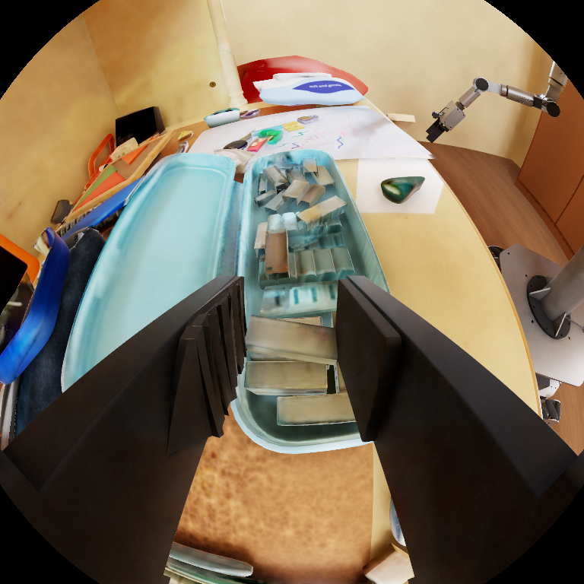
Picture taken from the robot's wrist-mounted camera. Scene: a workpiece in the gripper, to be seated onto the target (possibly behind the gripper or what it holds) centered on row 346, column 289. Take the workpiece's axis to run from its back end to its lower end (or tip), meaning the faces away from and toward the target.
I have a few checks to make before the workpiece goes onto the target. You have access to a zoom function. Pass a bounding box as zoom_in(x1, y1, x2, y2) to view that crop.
zoom_in(240, 270, 400, 430)
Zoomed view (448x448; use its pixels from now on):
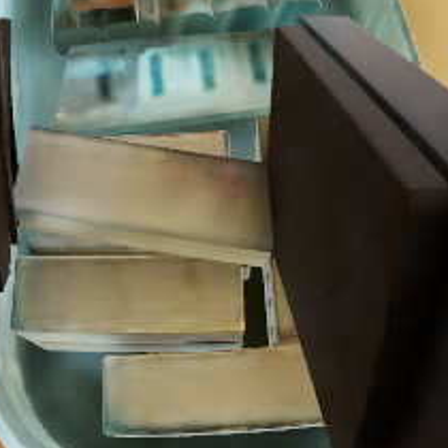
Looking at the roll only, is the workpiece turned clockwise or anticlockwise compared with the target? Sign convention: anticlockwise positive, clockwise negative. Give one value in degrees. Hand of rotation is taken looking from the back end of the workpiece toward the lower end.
-9.2
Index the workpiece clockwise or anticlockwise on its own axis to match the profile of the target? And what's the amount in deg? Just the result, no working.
9.2 degrees anticlockwise
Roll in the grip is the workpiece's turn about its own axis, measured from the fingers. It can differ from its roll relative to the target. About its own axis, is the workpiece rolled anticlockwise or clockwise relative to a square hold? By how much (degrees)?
10.0 degrees clockwise
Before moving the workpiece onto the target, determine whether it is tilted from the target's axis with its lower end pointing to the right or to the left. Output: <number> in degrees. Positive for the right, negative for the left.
-7.0
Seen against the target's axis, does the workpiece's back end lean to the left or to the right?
Right
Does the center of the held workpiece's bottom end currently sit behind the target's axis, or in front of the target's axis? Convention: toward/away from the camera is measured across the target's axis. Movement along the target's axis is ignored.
In front
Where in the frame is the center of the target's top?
(137, 214)
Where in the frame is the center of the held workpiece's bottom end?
(146, 206)
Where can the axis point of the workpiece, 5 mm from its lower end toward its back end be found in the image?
(146, 191)
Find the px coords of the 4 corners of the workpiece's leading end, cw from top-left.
(37, 146), (272, 184), (263, 267), (16, 225)
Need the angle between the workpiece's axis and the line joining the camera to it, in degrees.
21.5
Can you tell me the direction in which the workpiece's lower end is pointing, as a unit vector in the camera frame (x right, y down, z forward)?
[0.00, 0.56, 0.83]
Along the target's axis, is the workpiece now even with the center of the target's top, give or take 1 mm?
No
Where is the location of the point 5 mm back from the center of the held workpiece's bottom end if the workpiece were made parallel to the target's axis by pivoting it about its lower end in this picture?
(141, 193)
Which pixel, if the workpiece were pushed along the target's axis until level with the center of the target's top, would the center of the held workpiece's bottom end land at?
(152, 225)
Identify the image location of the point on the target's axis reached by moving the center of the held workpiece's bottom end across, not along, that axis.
(130, 195)
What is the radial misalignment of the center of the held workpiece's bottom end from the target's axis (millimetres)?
2.7
